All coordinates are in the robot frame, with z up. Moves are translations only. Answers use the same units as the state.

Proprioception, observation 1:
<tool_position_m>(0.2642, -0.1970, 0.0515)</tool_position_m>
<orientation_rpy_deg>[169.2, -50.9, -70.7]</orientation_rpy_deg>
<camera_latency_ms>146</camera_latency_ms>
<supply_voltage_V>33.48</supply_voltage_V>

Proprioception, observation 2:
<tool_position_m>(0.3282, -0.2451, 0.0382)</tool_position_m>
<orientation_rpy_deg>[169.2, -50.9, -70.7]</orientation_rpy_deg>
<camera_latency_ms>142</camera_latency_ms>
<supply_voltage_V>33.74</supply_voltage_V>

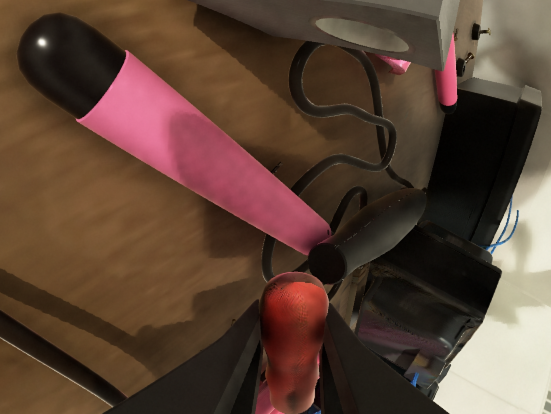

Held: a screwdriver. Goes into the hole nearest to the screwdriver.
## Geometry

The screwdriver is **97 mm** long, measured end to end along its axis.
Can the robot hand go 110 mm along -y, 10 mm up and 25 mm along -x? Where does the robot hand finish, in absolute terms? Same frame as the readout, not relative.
(0.3032, -0.3551, 0.0482)
